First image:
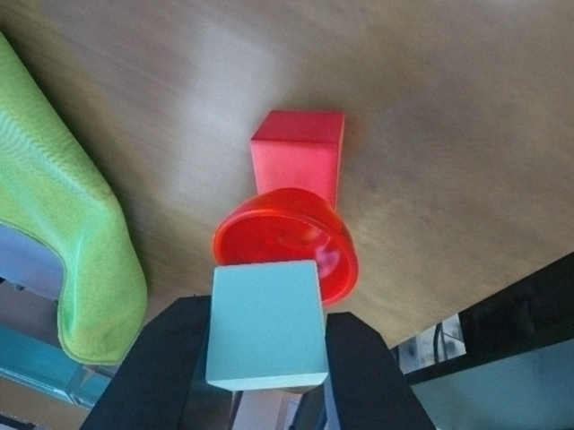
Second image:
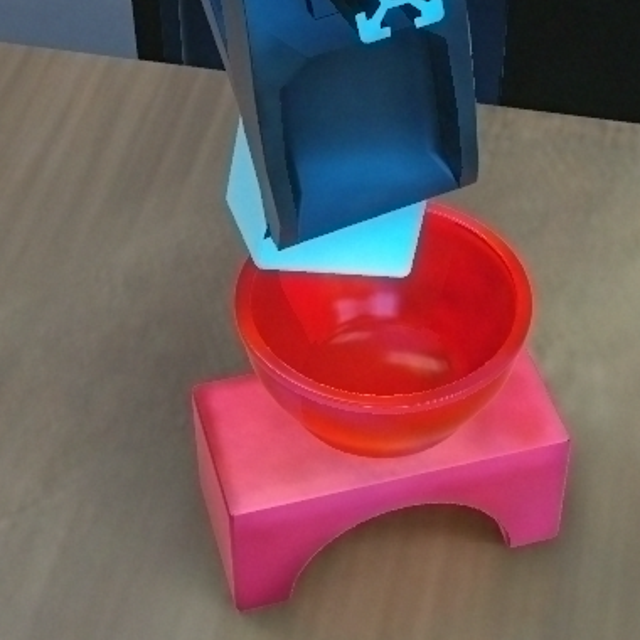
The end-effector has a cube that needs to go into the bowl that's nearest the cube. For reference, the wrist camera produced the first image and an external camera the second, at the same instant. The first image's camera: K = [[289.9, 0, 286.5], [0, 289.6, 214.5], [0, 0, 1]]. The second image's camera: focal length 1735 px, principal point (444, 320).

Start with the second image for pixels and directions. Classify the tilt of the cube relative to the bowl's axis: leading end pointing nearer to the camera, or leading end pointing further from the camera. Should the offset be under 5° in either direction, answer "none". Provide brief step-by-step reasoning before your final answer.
If it were straight, the cube would be seen about 47° from end-on
It's seen about 66° from end-on
Its tail end leans 66 - 47 = 19° further from the camera, so its leading end points nearer to the camera
So: Nearer
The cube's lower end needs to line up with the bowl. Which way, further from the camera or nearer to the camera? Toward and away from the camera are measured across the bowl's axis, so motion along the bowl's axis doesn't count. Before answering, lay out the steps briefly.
The second image: leading end at (315, 240), bowl at (384, 294)
The first image: leading end at (269, 280), bowl at (282, 266)
Let g be the gap along the axis, d the offset away from the second image's camera, and s the offset to the right in the second image
s ≈ -10.7 mm
In the second image it looks 8.0 mm out along the axis: 0.71 g + 0.71 d + 0.02 s = 8.0
In the first image it looks -2.1 mm across the axis (right is positive): 1.0 d - 0.02 s = -2.1
Solving: g = 13.9 mm, d = -2.3 mm
So: Further
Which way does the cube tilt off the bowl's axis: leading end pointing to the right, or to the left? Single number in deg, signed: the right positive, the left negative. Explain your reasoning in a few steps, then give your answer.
Leading end at (315, 240)
10 mm back along its center line: (327, 180)
If it were straight, that would be at (314, 190)
The difference has a component of 12.7 px to the right
At about 6.78 px/mm, that's 12.7 / 6.78 = 1.9 mm
Its tail end leans asin(1.9 / 10) = 11° that way, so its leading end points to the left
So: -11
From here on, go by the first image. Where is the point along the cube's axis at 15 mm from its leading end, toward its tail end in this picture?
(271, 343)
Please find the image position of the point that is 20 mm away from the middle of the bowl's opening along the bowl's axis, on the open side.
(264, 324)
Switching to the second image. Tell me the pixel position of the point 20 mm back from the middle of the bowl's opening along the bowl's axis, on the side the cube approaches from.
(386, 200)
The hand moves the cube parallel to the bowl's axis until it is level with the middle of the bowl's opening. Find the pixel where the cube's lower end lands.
(316, 304)
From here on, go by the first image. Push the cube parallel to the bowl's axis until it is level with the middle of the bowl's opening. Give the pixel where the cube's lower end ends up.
(281, 242)
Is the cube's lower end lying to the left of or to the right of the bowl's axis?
Left
